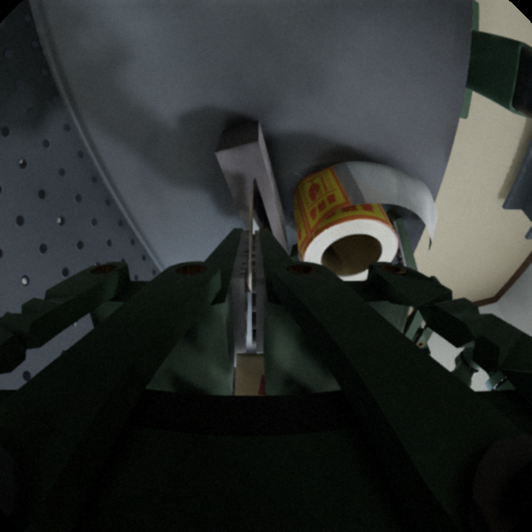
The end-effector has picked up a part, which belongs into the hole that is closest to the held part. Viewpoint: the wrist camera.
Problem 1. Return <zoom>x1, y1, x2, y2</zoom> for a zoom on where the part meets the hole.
<zoom>220, 150, 330, 260</zoom>
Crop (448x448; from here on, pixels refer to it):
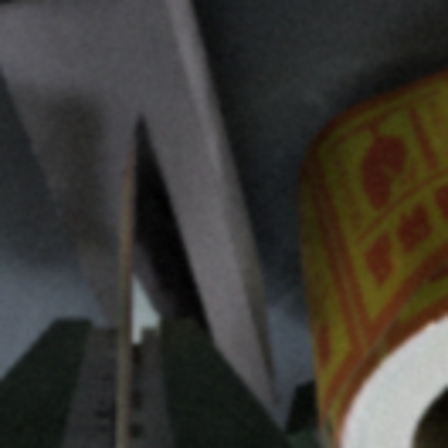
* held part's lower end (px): [157, 269]
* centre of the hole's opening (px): [159, 265]
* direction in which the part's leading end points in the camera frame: [-0.03, -0.84, 0.54]
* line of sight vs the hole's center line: 39°
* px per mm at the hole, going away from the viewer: 5.1
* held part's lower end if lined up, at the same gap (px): [159, 278]
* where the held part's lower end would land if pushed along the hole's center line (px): [157, 257]
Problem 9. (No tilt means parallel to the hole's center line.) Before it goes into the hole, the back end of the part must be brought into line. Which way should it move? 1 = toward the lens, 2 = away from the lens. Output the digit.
1
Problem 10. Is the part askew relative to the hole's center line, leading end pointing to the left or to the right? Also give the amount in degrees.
0°
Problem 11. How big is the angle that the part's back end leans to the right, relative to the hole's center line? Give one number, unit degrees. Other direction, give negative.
0
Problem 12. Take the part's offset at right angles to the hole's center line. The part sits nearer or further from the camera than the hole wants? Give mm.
Nearer, 2 mm.
